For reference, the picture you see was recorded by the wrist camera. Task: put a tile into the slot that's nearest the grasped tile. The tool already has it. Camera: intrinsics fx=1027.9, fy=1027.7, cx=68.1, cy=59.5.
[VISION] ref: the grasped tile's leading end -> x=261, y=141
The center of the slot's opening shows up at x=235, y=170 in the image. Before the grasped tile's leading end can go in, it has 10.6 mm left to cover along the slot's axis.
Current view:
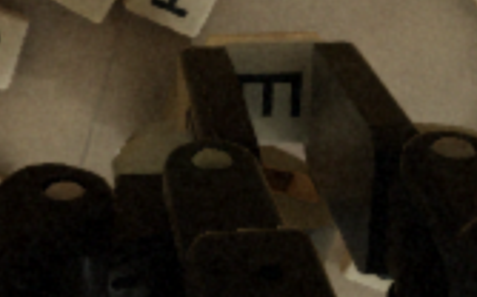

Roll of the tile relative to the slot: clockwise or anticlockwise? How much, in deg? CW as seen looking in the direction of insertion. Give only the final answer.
0 degrees
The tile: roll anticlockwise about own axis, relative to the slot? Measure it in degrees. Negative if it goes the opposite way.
0
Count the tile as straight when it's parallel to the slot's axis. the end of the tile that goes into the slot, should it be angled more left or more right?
left
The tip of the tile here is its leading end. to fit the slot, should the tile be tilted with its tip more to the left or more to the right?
left
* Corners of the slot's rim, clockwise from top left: x=168, y=144, x=294, y=173, x=305, y=197, x=173, y=166
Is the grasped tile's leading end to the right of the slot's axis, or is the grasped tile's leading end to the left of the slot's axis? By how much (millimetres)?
3 mm right
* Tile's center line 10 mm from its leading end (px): x=262, y=87
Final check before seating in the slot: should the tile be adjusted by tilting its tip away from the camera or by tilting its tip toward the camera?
It should be adjusted by tilting its tip 7° toward the camera.
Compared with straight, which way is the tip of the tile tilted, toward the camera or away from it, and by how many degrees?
Away from the camera, 7°
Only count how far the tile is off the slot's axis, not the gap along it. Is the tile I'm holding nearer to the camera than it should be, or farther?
It's nearer than it should be.
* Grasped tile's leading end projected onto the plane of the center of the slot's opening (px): x=242, y=196
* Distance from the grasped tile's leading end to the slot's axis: 11 mm
